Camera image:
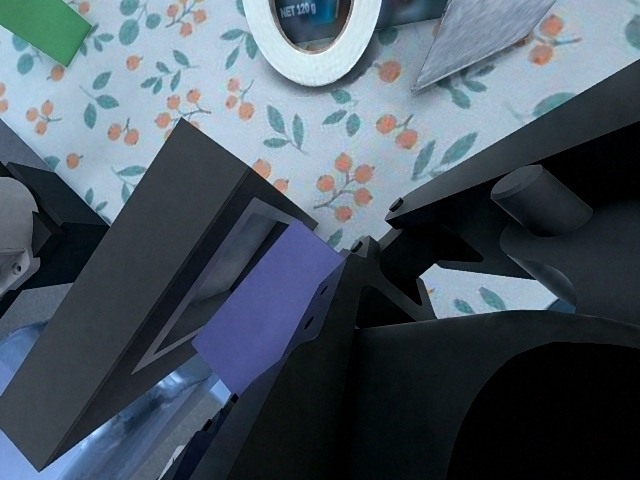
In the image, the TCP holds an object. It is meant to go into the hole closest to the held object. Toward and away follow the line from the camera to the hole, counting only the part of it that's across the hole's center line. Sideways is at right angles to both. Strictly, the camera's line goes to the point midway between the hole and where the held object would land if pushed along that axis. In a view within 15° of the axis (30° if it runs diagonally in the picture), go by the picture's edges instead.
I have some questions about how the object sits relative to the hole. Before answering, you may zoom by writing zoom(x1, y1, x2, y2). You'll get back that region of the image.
zoom(60, 130, 410, 480)
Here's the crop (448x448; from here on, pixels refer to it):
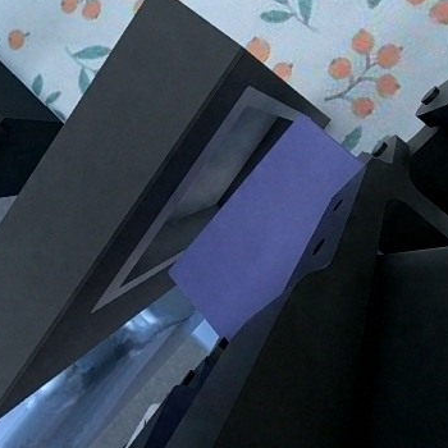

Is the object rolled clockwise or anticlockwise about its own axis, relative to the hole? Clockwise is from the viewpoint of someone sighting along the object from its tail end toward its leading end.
Clockwise

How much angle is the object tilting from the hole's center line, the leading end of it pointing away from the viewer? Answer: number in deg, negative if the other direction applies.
5

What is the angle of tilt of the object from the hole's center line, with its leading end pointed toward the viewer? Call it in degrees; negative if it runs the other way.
-5

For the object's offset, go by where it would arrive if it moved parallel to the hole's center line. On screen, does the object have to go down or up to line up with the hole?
Down

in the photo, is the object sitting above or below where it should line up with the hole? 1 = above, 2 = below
1

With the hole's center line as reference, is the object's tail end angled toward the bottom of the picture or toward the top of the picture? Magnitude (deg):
Down, 5°

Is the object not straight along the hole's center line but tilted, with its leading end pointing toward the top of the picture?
Yes
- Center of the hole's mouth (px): [239, 182]
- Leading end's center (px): [273, 187]
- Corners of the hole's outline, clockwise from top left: [246, 105], [304, 124], [235, 219], [117, 290]
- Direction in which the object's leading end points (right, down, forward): [-0.75, -0.63, 0.21]
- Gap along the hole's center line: 14.7 mm
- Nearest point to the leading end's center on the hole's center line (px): [262, 201]
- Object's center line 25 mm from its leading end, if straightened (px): [314, 219]
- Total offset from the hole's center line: 8.3 mm
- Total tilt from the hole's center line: 7°
